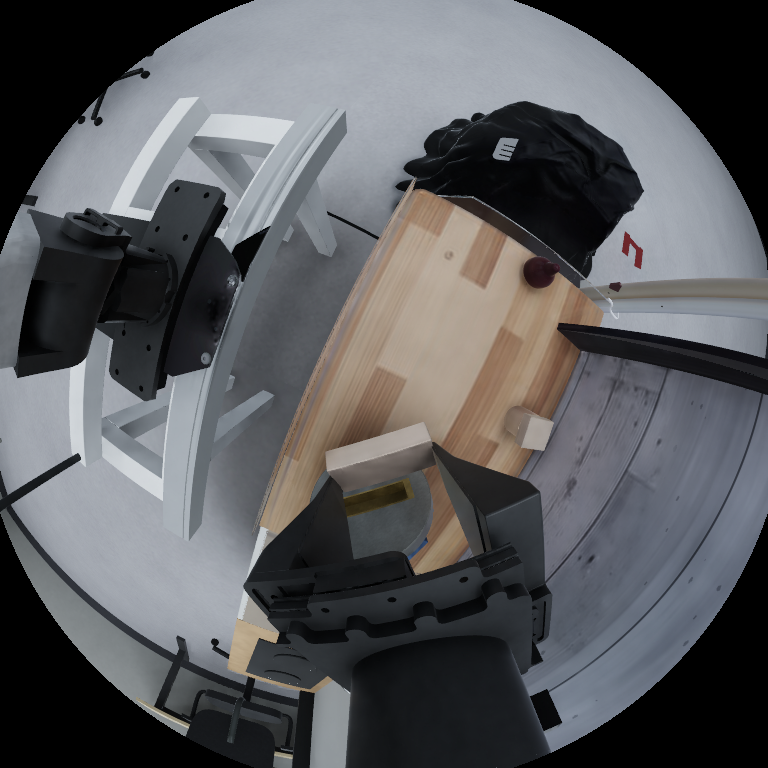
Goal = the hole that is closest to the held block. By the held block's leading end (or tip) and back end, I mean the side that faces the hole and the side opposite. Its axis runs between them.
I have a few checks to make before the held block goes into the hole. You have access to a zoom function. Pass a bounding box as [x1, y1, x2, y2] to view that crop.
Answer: [300, 280, 570, 550]
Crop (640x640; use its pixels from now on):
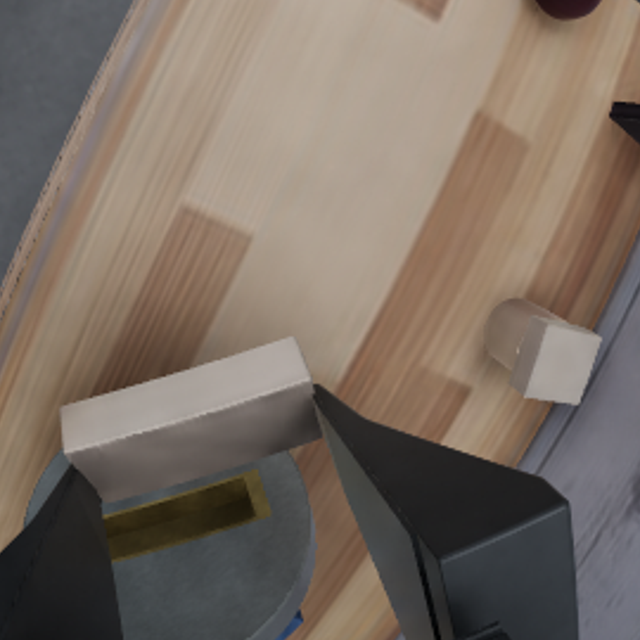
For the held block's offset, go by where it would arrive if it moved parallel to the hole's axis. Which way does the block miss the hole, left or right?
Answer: right
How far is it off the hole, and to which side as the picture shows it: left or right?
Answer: 24.0 mm to the right
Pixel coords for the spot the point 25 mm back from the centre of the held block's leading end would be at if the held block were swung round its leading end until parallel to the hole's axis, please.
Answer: (184, 408)
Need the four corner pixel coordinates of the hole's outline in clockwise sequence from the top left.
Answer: (66, 528), (243, 476), (256, 517), (73, 569)
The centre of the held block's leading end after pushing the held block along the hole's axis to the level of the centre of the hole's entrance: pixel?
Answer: (233, 502)
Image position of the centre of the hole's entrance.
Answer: (158, 525)
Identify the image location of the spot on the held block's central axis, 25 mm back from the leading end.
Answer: (183, 402)
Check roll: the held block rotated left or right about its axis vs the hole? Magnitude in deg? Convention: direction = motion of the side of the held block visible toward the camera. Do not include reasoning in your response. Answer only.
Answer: left, 1 deg
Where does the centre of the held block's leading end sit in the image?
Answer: (207, 452)
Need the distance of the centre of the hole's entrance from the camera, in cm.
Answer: 21.3 cm
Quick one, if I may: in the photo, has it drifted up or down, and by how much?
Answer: Up, 5.9 mm
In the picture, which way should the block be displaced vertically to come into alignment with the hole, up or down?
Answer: Down
